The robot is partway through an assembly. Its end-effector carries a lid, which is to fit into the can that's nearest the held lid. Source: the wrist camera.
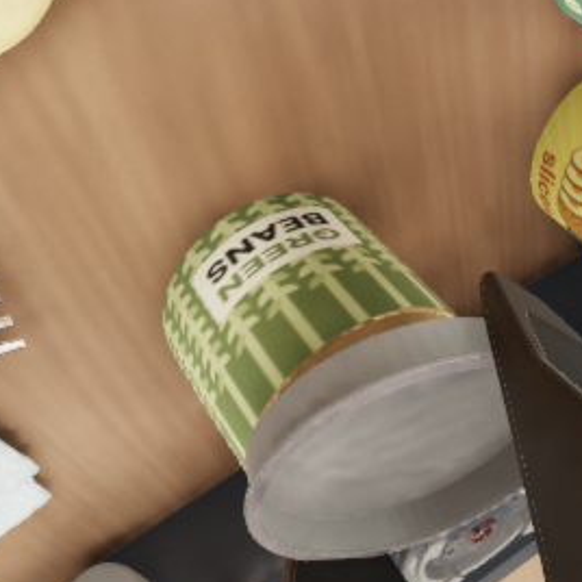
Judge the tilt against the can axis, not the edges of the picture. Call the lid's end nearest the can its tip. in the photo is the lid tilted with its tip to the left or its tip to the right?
right
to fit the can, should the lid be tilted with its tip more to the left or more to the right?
left
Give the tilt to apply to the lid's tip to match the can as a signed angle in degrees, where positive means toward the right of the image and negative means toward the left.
-13.9°
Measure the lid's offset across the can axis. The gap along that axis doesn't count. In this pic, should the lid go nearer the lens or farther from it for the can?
Farther
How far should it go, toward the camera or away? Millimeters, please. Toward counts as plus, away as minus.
-32 mm
